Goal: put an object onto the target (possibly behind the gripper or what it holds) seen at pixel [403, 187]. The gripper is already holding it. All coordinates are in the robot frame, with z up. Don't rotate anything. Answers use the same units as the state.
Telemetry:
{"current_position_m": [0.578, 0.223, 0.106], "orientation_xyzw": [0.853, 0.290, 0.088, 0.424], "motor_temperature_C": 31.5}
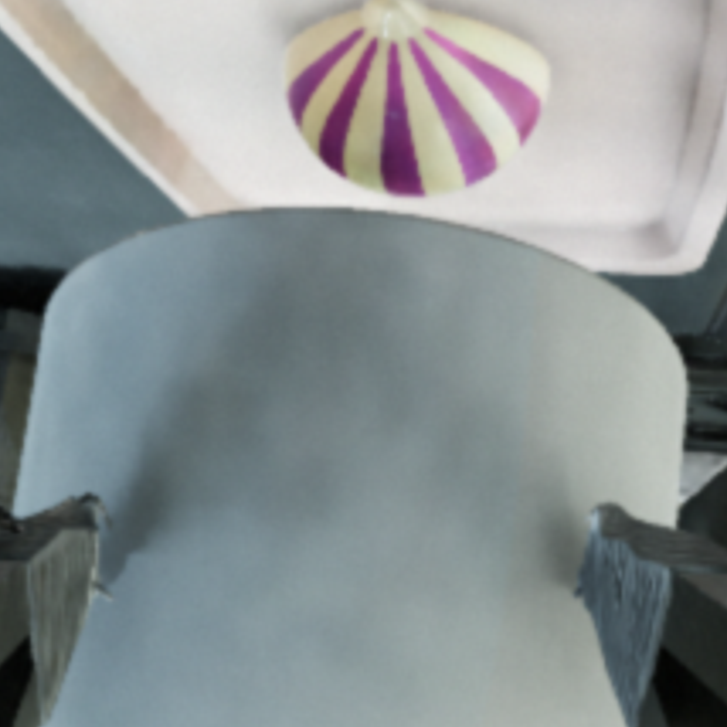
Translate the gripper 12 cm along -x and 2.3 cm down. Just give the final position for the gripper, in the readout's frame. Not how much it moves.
[0.458, 0.223, 0.083]
